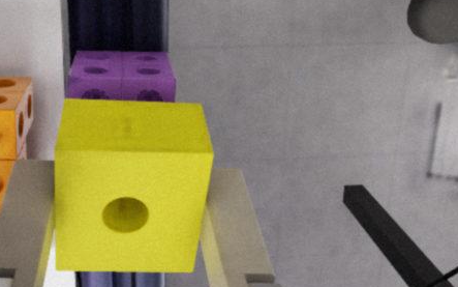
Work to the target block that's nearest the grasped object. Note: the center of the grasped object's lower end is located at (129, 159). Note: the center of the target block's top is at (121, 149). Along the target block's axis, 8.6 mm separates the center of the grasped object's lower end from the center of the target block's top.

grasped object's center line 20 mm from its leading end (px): (130, 195)
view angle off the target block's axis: 25 degrees
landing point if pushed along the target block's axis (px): (129, 149)

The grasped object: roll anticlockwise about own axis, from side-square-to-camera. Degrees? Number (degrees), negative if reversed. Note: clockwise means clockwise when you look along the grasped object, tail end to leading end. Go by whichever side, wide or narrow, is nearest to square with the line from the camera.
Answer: -4

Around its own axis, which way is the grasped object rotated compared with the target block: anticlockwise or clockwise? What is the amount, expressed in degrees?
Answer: 2 degrees clockwise

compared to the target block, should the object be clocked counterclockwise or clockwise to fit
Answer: counterclockwise

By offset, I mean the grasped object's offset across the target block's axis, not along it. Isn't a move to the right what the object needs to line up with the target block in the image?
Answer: No

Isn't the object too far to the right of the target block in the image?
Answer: Yes

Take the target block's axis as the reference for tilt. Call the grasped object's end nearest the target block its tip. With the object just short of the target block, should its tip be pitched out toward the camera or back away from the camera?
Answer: Back away from the camera
